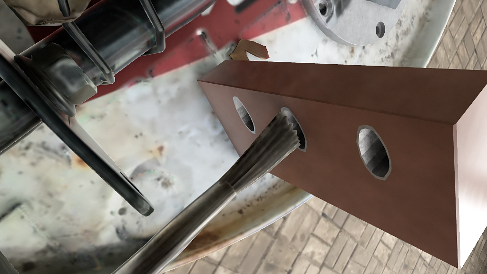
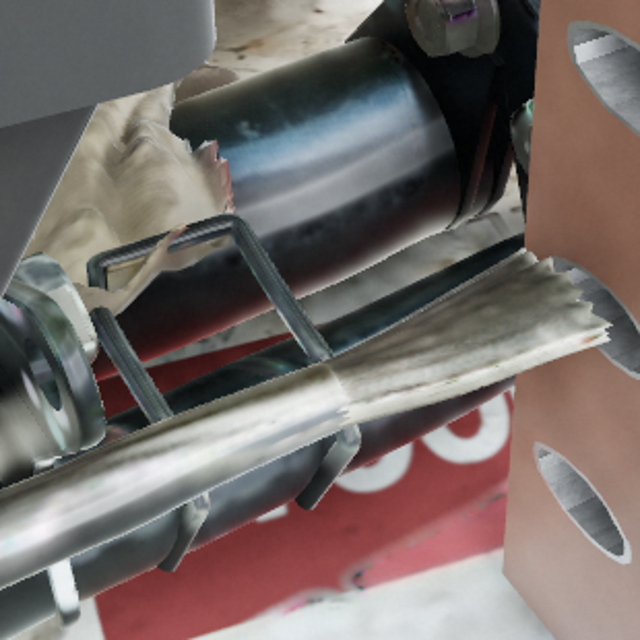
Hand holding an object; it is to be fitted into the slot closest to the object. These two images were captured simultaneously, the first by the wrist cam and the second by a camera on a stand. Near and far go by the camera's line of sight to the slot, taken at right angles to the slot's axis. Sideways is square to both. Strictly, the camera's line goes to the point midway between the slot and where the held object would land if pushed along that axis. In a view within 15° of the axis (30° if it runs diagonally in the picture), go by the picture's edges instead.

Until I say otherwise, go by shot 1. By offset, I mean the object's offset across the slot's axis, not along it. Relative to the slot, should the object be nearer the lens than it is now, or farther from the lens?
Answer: Farther
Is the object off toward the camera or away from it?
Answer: toward
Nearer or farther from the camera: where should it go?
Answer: farther
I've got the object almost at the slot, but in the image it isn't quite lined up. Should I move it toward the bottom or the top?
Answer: bottom
